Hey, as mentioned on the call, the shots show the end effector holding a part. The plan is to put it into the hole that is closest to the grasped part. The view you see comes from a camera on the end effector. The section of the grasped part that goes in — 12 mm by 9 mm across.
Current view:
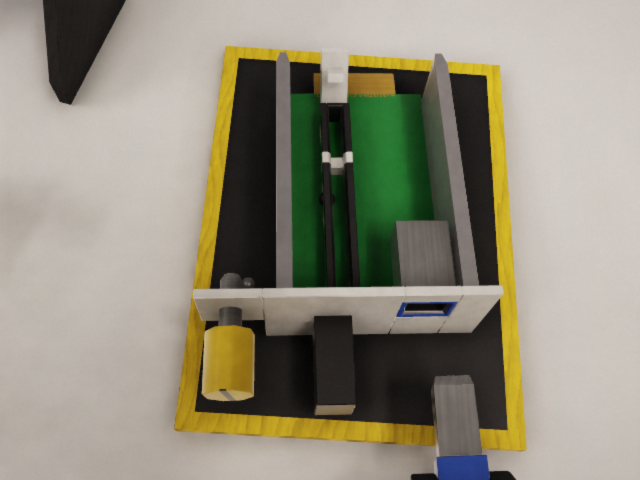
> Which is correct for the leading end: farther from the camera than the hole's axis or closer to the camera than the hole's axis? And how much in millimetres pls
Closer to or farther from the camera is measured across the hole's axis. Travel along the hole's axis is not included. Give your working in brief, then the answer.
Leading end at [450, 378], hole at [426, 309]
Gap along the axis ≈ 21.4 mm
Pushed straight in, it lands at [443, 310]
Its miss has a component of 2.3 px farther from the camera
Scale that way ≈ 1.02 px/mm
Offset = 2.3 / 1.02 = 2.3 mm
Final answer: Farther, 2.3 mm
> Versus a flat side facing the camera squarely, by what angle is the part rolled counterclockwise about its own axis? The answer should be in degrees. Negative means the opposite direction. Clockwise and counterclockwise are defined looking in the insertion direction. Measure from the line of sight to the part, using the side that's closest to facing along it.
-6
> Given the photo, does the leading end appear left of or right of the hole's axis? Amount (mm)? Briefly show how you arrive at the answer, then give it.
Leading end at [450, 378], hole at [426, 309]
Gap along the axis ≈ 21.4 mm
Pushed straight in, it lands at [443, 310]
Its miss has a component of 16.5 px right
Scale that way ≈ 3.23 px/mm
Offset = 16.5 / 3.23 = 5.1 mm
Final answer: Right, 5.1 mm
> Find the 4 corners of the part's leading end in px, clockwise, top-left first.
[433, 375], [470, 374], [467, 380], [431, 381]
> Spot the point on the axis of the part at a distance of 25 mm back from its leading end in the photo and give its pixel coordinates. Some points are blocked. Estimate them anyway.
[460, 465]
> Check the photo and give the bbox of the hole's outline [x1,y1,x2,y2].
[402, 303, 451, 315]
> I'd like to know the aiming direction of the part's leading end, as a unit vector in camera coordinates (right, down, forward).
[-0.02, -0.91, 0.42]
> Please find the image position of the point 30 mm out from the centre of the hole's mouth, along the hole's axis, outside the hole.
[436, 406]
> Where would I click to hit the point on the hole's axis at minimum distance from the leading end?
[433, 377]
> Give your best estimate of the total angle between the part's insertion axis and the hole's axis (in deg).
1 degree
